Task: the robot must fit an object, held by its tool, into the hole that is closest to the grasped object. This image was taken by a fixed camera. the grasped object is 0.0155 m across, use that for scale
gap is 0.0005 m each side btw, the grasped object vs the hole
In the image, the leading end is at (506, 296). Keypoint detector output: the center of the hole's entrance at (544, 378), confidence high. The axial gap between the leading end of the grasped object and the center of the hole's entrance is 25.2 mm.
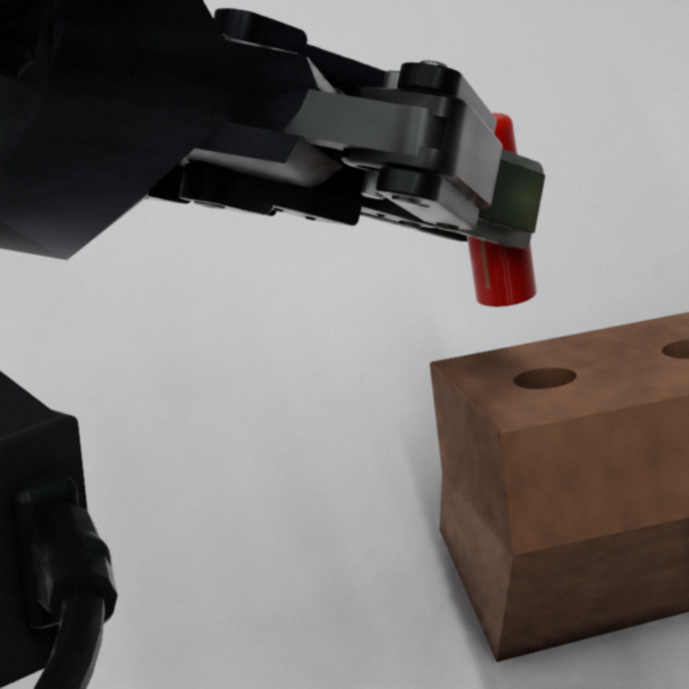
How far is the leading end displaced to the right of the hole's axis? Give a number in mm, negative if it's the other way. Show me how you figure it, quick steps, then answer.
Leading end at (506, 296), hole at (544, 378)
Gap along the axis ≈ 25.2 mm
Pushed straight in, it lands at (516, 390)
Its miss has a component of 29.6 px to the left
Scale that way ≈ 3.89 px/mm
Offset = 29.6 / 3.89 = 7.6 mm
=> -7.6
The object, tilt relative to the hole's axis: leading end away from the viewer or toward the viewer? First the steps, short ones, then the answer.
If it were straight, the object would be seen about 74° from end-on
It's seen about 71° from end-on
Its back end leans 74 - 71 = 3° toward the viewer, so its leading end points away from the viewer
=> Away
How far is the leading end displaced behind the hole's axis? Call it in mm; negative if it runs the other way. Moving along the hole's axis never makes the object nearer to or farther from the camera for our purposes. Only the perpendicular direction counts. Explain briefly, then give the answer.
Leading end at (506, 296), hole at (544, 378)
Gap along the axis ≈ 25.2 mm
Pushed straight in, it lands at (516, 390)
Its miss has a component of 9.6 px toward the viewer
Scale that way ≈ 1.27 px/mm
Offset = 9.6 / 1.27 = 7.6 mm
=> -7.6
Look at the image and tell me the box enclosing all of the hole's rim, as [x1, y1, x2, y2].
[513, 367, 576, 389]
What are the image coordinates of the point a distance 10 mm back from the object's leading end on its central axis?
(501, 259)
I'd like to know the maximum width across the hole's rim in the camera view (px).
64 px
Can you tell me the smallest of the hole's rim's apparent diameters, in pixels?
20 px
